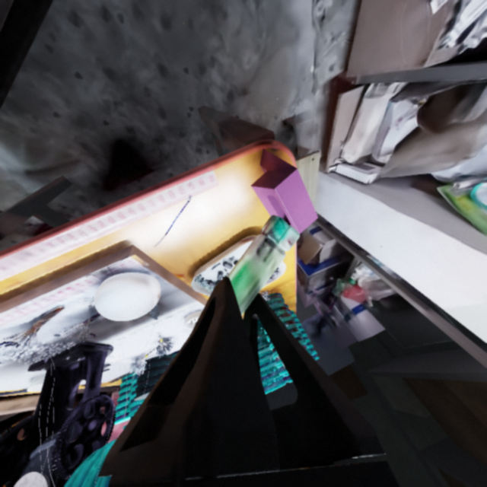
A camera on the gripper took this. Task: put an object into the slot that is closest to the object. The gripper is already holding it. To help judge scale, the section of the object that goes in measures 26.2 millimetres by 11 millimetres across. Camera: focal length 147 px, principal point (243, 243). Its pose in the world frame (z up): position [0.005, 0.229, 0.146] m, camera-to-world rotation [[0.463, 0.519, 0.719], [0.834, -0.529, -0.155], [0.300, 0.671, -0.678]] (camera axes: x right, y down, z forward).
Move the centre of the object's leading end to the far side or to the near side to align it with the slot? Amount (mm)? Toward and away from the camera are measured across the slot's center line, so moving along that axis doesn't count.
Can't tell exactly from this view: probably between 9.0 mm to the far side and 20.0 mm to the far side. A closer look or another angle would help.
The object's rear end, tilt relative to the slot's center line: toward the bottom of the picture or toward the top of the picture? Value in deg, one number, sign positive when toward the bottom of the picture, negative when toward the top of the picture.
13
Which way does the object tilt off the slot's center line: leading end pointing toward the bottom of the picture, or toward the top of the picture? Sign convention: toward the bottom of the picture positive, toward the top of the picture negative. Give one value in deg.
-13
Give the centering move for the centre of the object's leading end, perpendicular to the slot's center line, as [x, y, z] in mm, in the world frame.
[1.2, -3.7, -16.9]
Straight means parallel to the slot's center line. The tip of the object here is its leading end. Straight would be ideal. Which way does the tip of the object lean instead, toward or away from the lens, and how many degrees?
Toward the lens, 4°
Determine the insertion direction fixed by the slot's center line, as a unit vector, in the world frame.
[0.00, 0.98, -0.21]
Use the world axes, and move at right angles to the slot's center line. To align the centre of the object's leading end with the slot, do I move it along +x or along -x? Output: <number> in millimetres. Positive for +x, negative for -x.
1.2
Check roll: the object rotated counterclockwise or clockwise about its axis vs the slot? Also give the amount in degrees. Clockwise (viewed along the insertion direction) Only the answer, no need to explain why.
Counterclockwise, 2°
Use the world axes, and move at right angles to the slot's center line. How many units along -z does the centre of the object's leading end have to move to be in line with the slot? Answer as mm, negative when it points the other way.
16.9
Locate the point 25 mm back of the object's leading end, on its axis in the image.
(267, 251)
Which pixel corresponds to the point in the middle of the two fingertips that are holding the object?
(238, 289)
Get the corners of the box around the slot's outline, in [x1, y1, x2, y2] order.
[265, 194, 292, 226]
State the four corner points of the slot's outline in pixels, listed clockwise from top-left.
(265, 194), (275, 196), (292, 226), (282, 221)
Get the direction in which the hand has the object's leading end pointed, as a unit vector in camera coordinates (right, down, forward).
[0.58, -0.81, -0.06]
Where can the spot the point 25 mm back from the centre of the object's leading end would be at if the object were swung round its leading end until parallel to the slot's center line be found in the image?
(262, 246)
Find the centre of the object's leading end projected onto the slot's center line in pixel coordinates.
(274, 215)
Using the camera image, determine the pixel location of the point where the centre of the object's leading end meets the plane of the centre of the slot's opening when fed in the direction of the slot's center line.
(293, 218)
